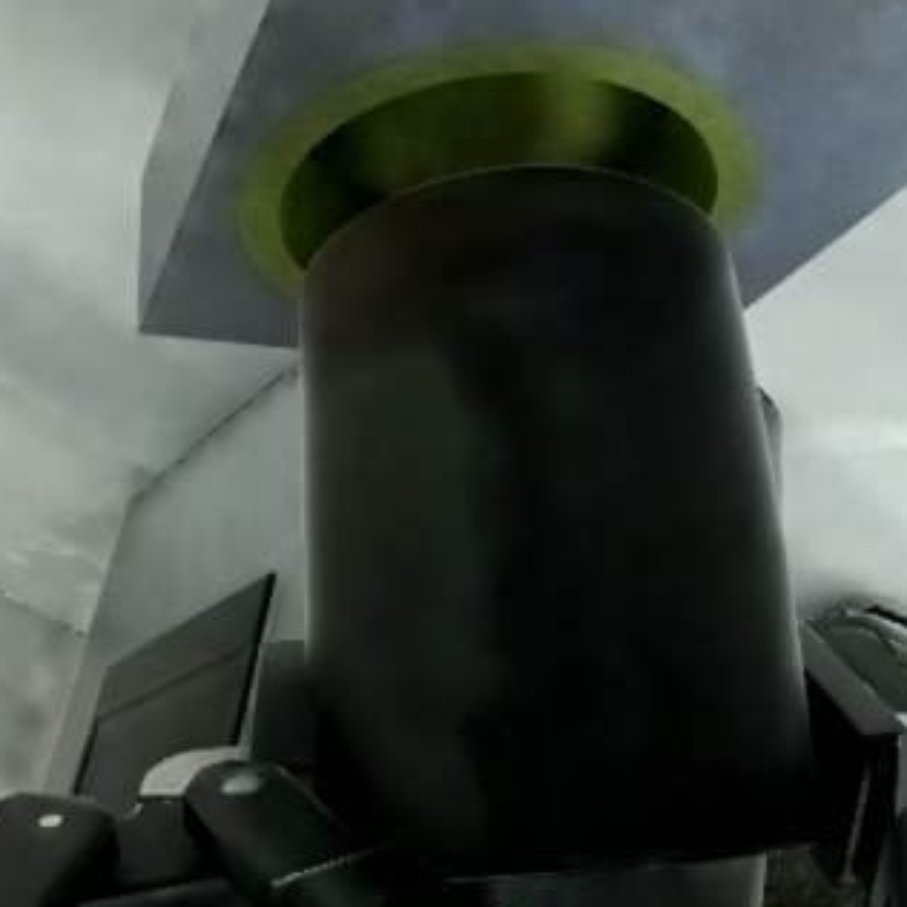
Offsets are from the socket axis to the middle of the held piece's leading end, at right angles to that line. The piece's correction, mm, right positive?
-0.8 mm
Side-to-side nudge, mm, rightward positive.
-0.8 mm
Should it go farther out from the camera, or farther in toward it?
Farther in toward the camera, 4.8 mm.
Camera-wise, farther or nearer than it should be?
Farther
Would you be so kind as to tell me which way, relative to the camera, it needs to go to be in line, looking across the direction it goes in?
Toward the camera
